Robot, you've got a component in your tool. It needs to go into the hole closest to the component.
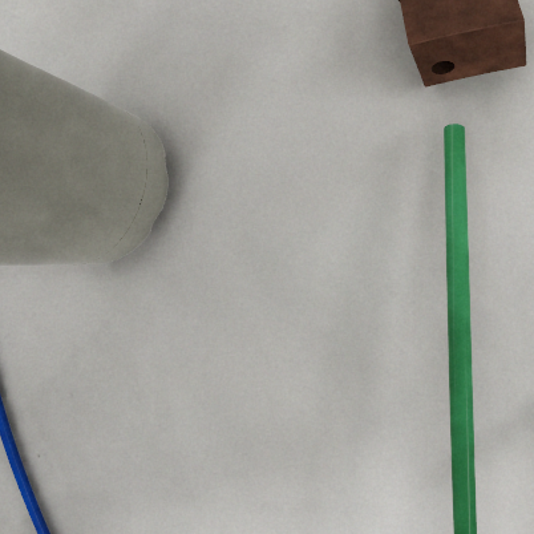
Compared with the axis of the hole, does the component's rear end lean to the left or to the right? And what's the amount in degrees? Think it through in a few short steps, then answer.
Leading end at [454, 128]
50 mm back along its center line: [458, 258]
If it were straight, that would be at [480, 255]
The difference has a component of 22.8 px to the left
At about 2.96 px/mm, that's 22.8 / 2.96 = 7.7 mm
Its rear end leans asin(7.7 / 50) = 9° that way, so its leading end points to the right
Answer: Left, 9°

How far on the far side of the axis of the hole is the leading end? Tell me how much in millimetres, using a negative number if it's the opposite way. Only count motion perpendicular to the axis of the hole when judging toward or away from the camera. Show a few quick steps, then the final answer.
Leading end at [454, 128], hole at [443, 67]
Gap along the axis ≈ 24.1 mm
Pushed straight in, it lands at [443, 77]
Its miss has a component of 9.6 px further from the camera
Scale that way ≈ 1.47 px/mm
Offset = 9.6 / 1.47 = 6.5 mm
Answer: 6.5
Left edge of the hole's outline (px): [431, 70]
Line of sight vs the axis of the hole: 54°
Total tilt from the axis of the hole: 9°
